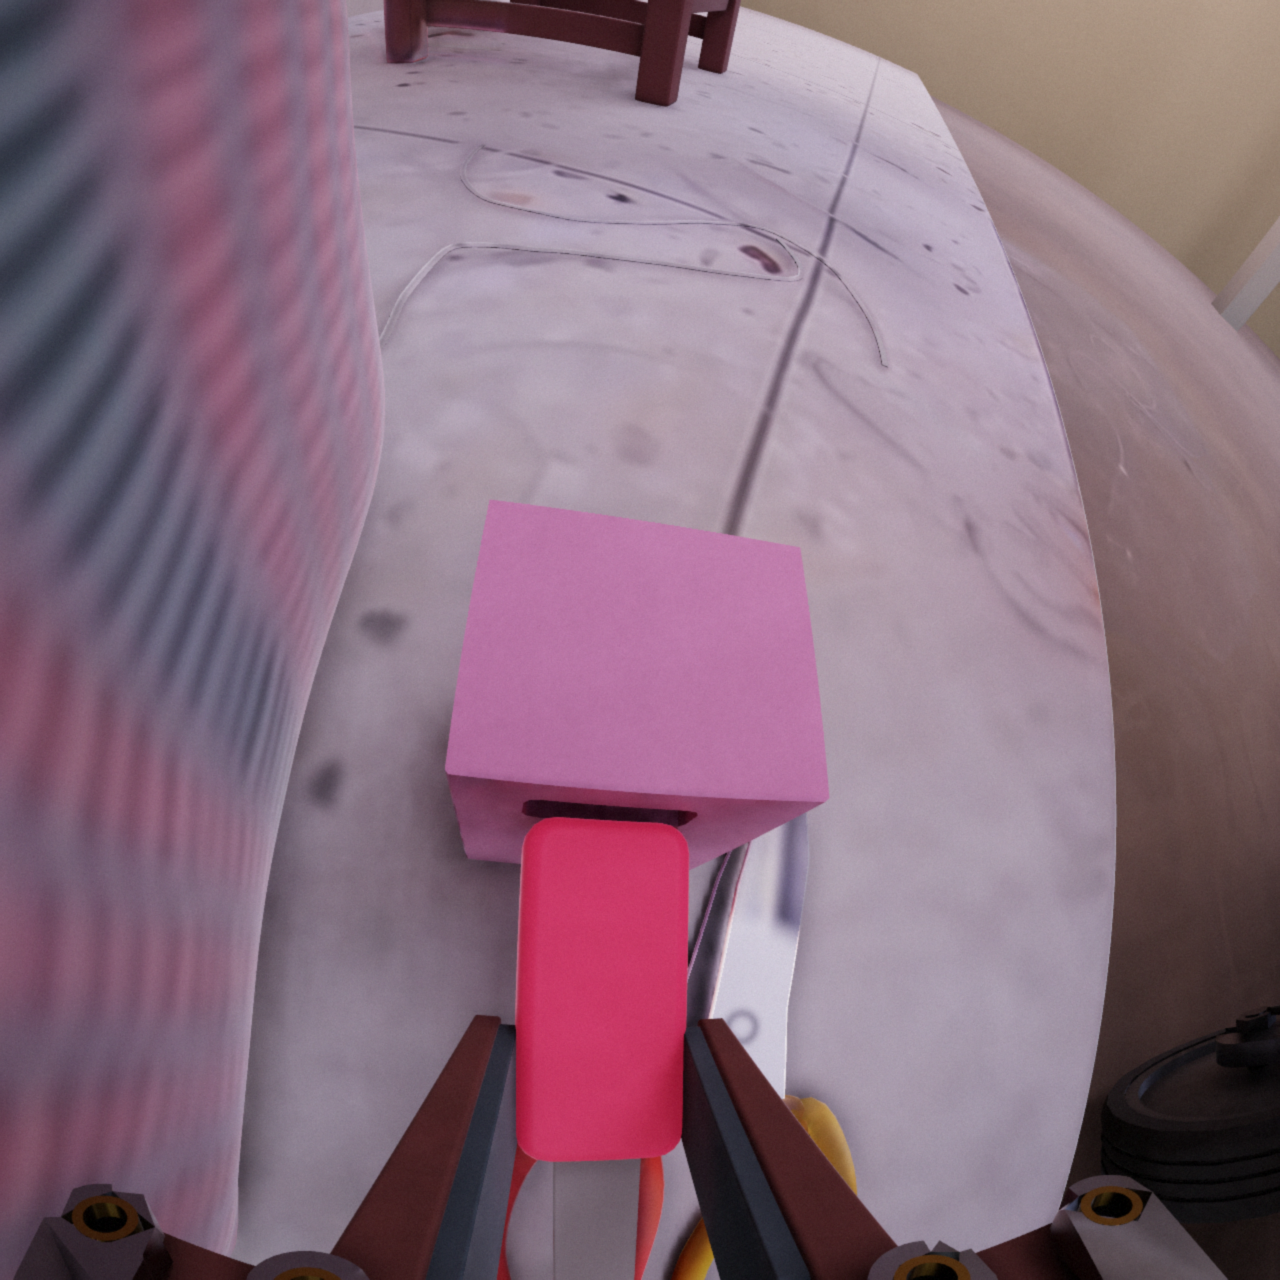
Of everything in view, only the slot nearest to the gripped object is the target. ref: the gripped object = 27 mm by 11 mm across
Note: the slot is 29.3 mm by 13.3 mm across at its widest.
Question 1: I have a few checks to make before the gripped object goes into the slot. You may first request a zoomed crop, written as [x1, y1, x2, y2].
[260, 630, 910, 1280]
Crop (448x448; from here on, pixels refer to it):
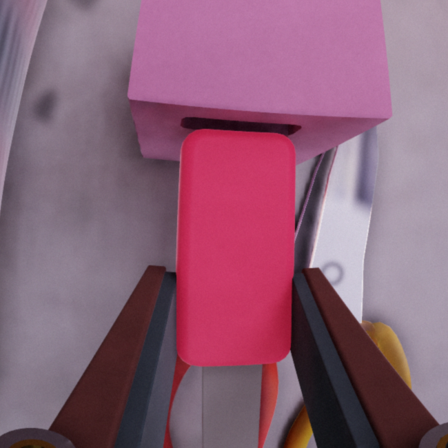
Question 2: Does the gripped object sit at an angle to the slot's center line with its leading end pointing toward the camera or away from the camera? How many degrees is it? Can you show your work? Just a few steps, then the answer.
Leading end at [238, 132]
50 mm back along its center line: [233, 332]
If it were straight, that would be at [233, 338]
The difference has a component of 5.2 px away from the camera
At about 0.96 px/mm, that's 5.2 / 0.96 = 5.4 mm
Its back end leans asin(5.4 / 50) = 6° that way, so its leading end points toward the camera
Answer: toward, 6°
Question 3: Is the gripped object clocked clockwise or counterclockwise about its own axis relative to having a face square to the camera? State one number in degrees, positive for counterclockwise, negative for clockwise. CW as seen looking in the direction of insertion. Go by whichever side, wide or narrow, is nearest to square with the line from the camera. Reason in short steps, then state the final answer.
Across its leading end, its midline runs from [188, 129] to [286, 134]
Square to the camera, that would run from [188, 130] to [288, 133]
So it's rolled about 11° clockwise
Answer: -11
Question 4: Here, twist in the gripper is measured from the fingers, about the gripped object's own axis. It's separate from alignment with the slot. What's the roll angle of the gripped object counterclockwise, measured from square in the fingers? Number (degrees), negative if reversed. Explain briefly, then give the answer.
Across its leading end, its midline runs from [188, 129] to [286, 134]
Square in the fingers, that would run from [188, 129] to [288, 133]
So it's rolled about 9° clockwise
Answer: -9
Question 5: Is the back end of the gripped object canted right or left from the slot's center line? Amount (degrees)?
0°
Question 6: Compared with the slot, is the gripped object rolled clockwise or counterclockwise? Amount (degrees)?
clockwise, 1°
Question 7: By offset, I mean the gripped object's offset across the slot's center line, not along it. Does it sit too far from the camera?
No.
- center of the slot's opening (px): [240, 127]
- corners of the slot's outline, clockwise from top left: [182, 115], [305, 125], [290, 136], [179, 128]
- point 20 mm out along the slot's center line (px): [237, 208]
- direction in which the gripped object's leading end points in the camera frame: [0.02, -0.92, 0.38]
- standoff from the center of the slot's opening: 1.8 mm
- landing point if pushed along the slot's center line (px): [238, 125]
